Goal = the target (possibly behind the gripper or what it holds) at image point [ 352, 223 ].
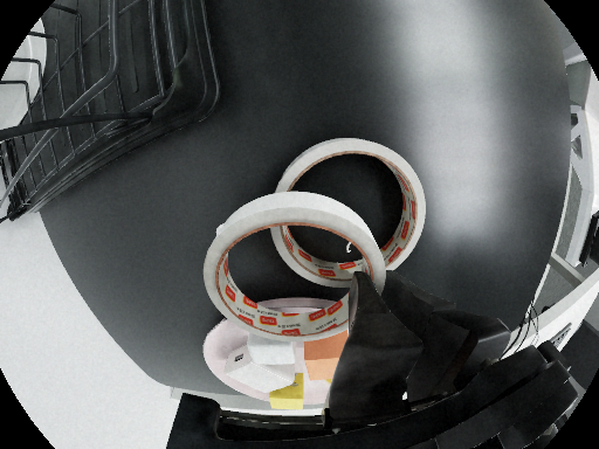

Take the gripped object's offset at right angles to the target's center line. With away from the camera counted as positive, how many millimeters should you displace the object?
-17.9 mm
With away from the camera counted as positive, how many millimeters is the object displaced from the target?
17.9 mm
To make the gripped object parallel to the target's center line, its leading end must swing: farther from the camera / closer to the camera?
farther
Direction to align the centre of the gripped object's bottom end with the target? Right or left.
right
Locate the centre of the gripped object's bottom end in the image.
(294, 269)
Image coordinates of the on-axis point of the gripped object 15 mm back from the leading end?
(294, 288)
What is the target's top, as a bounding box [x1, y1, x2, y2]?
[269, 140, 424, 288]
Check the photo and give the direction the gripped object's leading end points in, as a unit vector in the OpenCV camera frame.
[-0.01, -0.47, 0.88]
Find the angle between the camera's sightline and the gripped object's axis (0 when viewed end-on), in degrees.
39.7
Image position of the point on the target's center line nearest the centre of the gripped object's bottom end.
(355, 231)
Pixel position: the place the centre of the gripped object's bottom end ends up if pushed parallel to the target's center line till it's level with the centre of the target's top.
(295, 260)
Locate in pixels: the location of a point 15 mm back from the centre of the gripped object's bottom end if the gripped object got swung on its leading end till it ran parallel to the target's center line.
(293, 287)
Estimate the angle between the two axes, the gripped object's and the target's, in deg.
4.2
